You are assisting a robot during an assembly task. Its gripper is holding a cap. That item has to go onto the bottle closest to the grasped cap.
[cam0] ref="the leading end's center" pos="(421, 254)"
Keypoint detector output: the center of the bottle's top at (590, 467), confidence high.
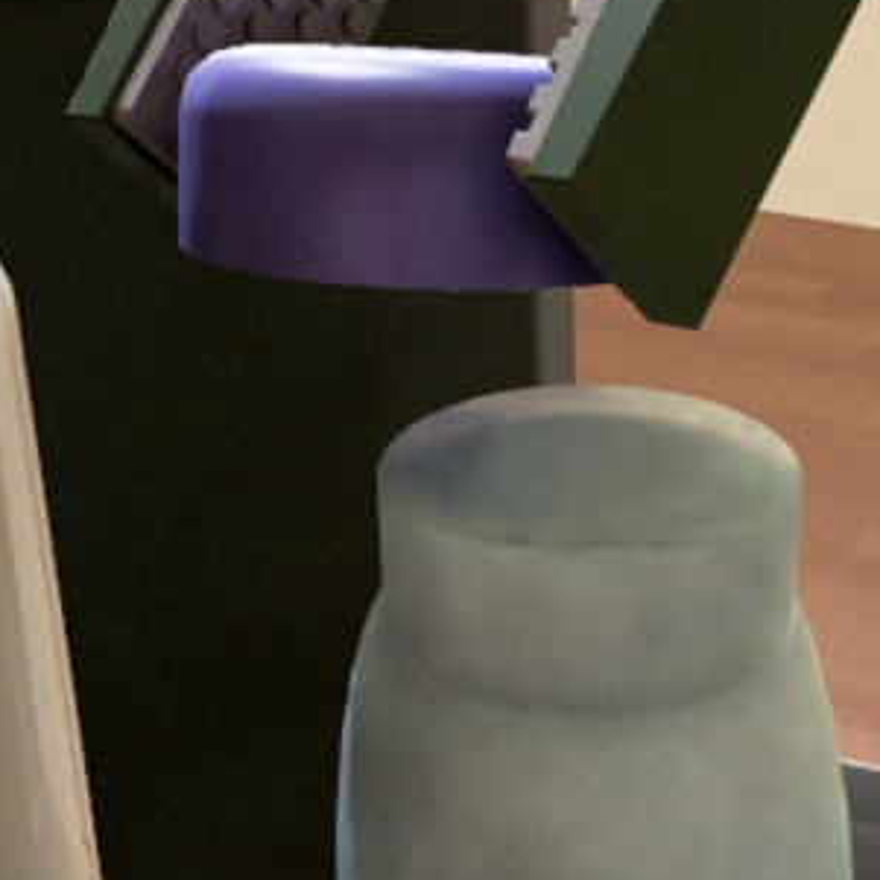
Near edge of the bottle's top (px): (600, 569)
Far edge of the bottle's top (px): (581, 383)
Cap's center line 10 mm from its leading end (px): (424, 140)
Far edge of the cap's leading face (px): (426, 226)
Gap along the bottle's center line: 17.1 mm
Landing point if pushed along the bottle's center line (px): (427, 429)
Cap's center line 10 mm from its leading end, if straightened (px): (417, 144)
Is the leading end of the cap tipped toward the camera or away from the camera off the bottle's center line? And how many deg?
12° toward
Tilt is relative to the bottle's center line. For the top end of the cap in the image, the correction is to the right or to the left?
left
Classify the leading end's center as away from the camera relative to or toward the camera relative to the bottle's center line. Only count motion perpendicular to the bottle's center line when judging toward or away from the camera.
Away
